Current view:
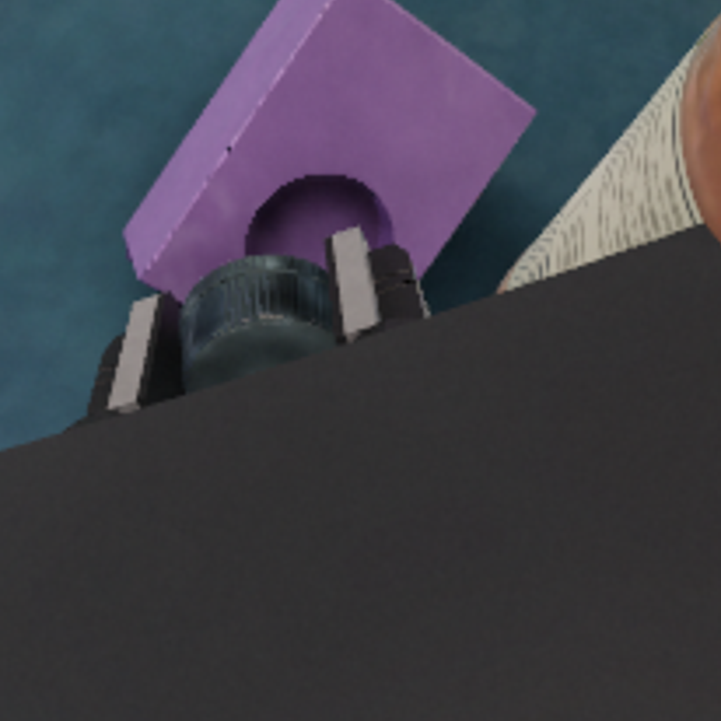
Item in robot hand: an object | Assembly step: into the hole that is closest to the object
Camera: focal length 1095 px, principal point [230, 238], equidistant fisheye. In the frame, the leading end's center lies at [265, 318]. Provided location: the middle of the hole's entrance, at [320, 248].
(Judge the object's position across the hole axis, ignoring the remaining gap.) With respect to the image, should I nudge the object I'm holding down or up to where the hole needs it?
up

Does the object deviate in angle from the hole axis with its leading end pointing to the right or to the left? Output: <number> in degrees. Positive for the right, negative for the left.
+6.9

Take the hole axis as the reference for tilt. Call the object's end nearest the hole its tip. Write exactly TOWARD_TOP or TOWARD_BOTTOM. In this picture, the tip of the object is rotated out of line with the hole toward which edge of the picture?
TOWARD_TOP

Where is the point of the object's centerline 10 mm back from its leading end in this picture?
[269, 357]

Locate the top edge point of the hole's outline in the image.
[322, 173]

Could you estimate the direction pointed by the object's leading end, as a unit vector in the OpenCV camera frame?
[-0.05, -0.64, 0.77]

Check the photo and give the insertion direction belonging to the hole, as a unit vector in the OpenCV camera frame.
[-0.18, -0.31, 0.93]

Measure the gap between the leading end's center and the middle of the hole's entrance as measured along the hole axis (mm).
26 mm

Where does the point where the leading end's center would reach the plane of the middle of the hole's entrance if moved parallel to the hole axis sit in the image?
[238, 271]
